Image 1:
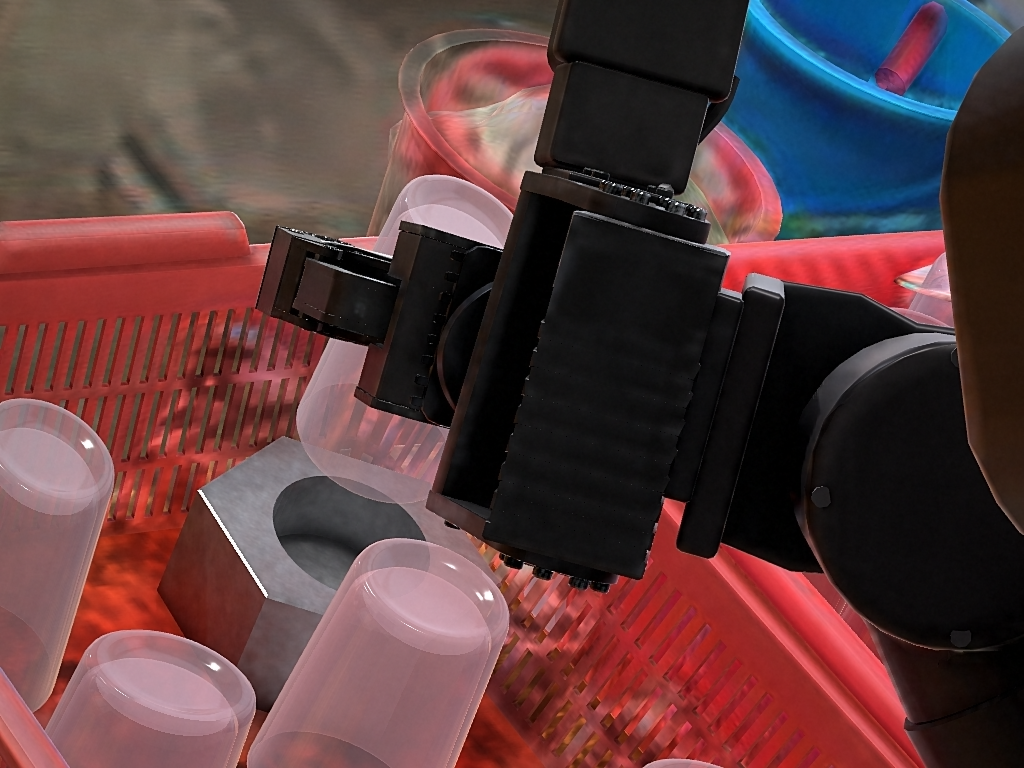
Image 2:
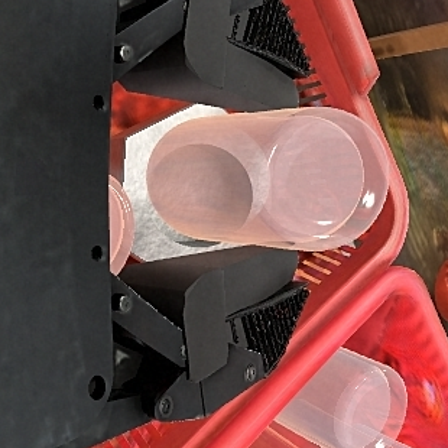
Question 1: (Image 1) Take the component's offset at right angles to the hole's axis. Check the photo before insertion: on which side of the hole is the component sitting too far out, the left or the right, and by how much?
The left, 6.0 mm
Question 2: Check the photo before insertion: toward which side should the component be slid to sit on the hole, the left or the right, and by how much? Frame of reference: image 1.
The right, 6.0 mm
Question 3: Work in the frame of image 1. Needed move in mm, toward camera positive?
-21.4 mm
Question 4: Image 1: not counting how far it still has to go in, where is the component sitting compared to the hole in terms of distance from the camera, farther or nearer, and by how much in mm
nearer, 21.4 mm
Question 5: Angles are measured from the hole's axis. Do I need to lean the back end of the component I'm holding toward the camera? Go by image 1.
No.
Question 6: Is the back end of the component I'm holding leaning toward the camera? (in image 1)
Yes.
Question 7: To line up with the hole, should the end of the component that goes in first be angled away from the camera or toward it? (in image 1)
toward
